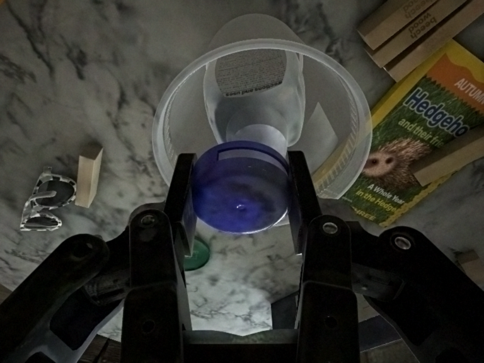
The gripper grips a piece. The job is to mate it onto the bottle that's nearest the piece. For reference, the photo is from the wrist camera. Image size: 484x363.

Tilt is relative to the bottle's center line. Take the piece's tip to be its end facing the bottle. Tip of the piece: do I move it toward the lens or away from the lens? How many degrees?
Away from the lens, 6°
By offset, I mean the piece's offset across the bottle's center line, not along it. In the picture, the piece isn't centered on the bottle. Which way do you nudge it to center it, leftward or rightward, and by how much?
Rightward, 7.8 mm
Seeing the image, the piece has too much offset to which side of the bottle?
The left
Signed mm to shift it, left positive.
-7.8 mm
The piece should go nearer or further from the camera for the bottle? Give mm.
Further, 9.6 mm.
